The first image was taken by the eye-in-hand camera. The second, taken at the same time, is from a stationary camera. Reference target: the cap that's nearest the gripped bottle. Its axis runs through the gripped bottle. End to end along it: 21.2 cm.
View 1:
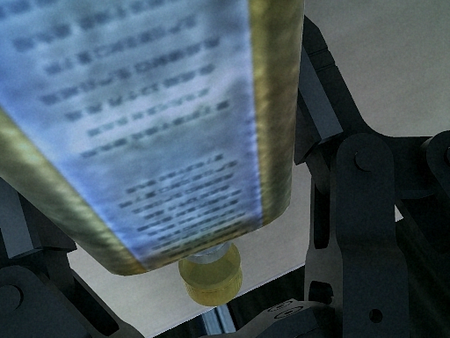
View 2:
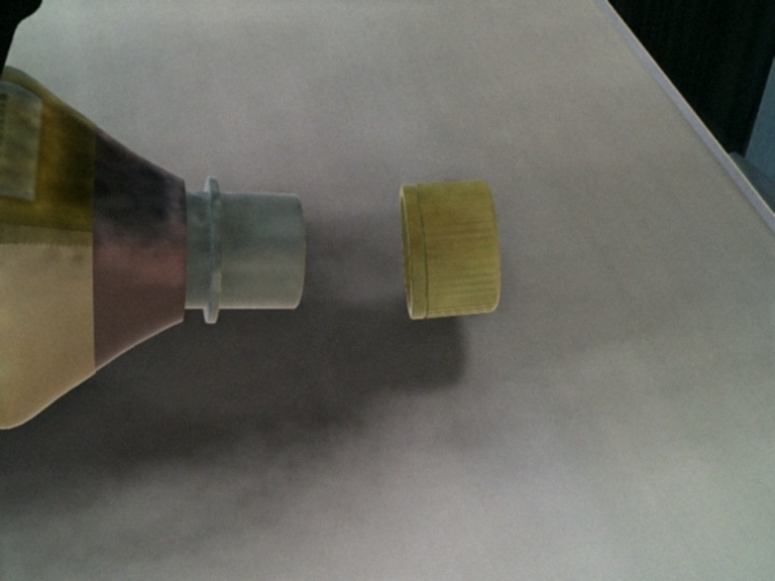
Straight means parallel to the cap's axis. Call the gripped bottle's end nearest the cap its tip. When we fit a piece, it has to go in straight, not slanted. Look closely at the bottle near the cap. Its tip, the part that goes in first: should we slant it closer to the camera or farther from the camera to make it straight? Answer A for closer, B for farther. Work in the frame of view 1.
A
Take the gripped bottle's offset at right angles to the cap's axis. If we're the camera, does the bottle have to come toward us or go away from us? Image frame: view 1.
away from us
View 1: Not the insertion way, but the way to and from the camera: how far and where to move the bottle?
2.8 mm farther from the camera
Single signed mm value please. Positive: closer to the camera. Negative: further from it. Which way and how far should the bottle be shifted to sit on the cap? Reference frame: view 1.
-2.8
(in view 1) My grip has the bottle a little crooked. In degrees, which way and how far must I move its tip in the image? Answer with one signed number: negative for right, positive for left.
4°
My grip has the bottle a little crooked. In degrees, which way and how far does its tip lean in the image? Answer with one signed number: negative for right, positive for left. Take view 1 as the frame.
-4°
